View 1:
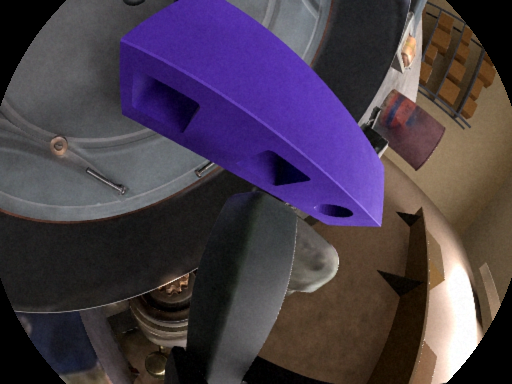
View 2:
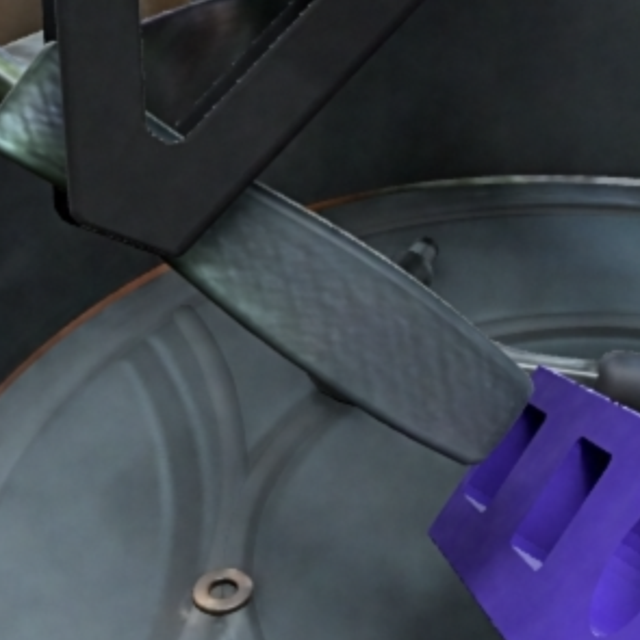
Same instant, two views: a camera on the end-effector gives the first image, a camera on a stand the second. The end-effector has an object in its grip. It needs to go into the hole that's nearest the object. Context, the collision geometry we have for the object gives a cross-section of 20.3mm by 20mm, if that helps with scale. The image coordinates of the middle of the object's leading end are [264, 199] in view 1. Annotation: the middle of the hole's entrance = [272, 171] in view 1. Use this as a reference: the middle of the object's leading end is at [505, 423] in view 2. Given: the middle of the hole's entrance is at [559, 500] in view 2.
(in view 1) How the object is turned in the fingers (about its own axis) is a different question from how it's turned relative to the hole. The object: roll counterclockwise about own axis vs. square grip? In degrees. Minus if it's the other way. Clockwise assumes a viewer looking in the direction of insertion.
-3
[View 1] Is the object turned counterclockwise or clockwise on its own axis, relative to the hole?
clockwise
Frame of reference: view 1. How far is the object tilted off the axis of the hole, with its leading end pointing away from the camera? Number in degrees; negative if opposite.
1
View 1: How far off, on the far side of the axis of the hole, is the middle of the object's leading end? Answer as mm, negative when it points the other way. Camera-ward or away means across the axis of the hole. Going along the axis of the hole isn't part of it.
-6.9
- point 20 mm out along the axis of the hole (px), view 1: [257, 223]
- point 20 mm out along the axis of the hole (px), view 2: [452, 433]
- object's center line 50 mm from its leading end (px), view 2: [223, 230]
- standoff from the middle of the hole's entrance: 13.1 mm
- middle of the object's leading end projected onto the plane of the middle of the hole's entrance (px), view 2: [573, 466]
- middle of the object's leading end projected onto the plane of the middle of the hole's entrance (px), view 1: [274, 162]
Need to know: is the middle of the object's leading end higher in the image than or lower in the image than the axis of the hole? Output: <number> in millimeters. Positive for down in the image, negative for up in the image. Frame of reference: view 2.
-5.7
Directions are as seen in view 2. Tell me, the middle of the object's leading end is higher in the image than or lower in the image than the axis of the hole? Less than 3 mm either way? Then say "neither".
higher
